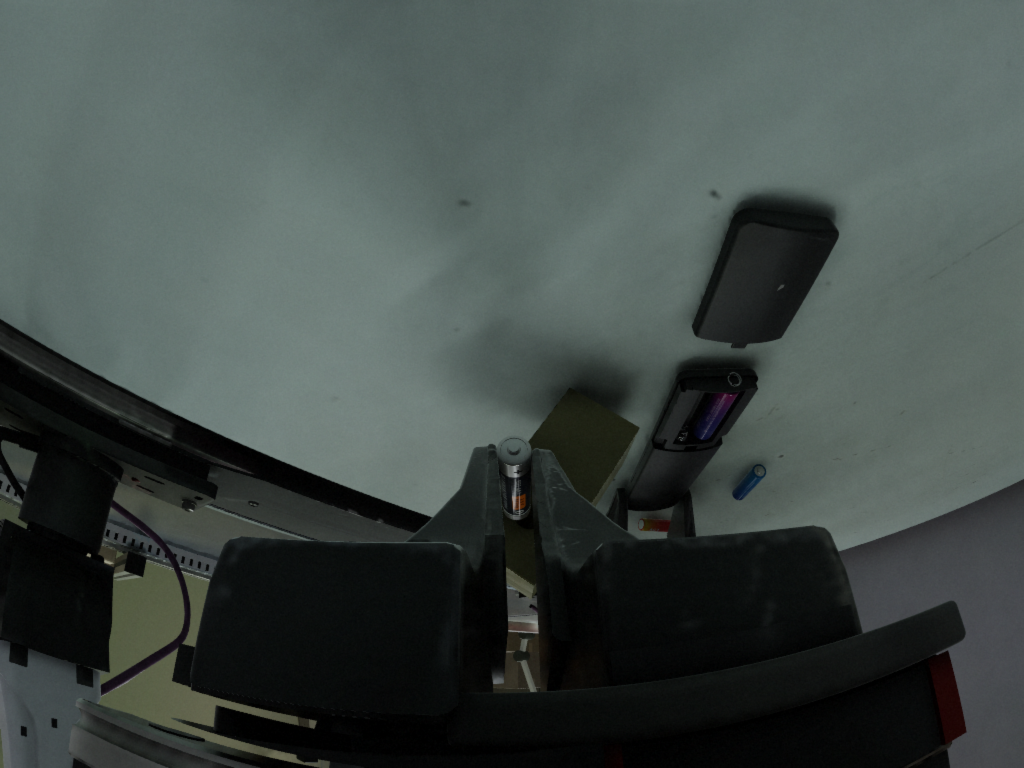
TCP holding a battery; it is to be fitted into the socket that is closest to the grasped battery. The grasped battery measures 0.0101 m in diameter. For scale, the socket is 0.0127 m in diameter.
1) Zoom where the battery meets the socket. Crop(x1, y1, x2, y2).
crop(470, 430, 580, 540)
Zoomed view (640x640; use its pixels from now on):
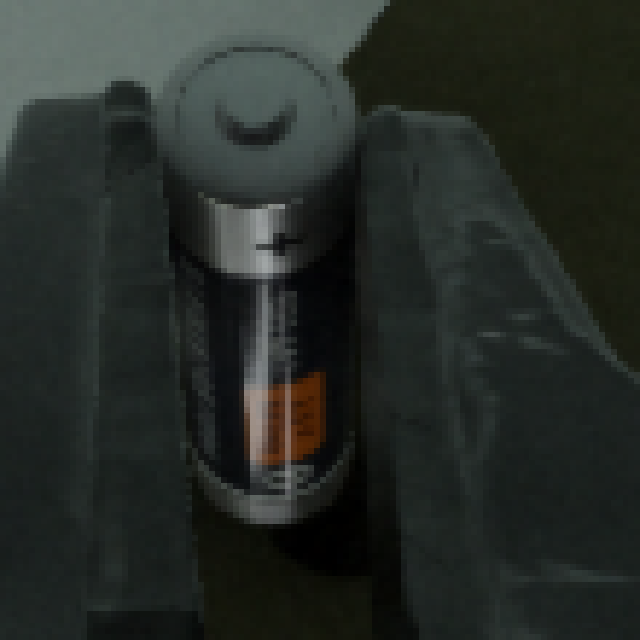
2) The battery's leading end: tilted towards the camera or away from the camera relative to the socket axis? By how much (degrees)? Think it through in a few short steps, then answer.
Leading end at (271, 453)
30 mm back along its center line: (260, 231)
If it were straight, that would be at (271, 273)
The difference has a component of 41.7 px away from the camera
At about 17.42 px/mm, that's 41.7 / 17.42 = 2.4 mm
Its rear end leans asin(2.4 / 30) = 5° that way, so its leading end points towards the camera
Final answer: Towards, 5°
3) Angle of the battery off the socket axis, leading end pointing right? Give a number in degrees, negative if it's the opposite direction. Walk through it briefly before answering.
Leading end at (271, 453)
30 mm back along its center line: (260, 231)
If it were straight, that would be at (271, 273)
The difference has a component of 12.4 px left
At about 18.97 px/mm, that's 12.4 / 18.97 = 0.7 mm
Its rear end leans asin(0.7 / 30) = 1° that way, so its leading end points right
Final answer: +1
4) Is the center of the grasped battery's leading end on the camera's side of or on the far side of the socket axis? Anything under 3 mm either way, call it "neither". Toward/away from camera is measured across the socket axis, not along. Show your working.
Leading end at (271, 453), socket at (349, 483)
Gap along the axis ≈ 6.9 mm
Pushed straight in, it lands at (271, 487)
Its miss has a component of 6.5 px towards the camera
Scale that way ≈ 14.62 px/mm
Offset = 6.5 / 14.62 = 0.4 mm
Final answer: neither
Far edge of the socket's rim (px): (352, 392)
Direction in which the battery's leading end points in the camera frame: [0.03, 0.61, 0.79]
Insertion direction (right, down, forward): [0.01, 0.55, 0.84]
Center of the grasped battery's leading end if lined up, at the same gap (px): (352, 450)
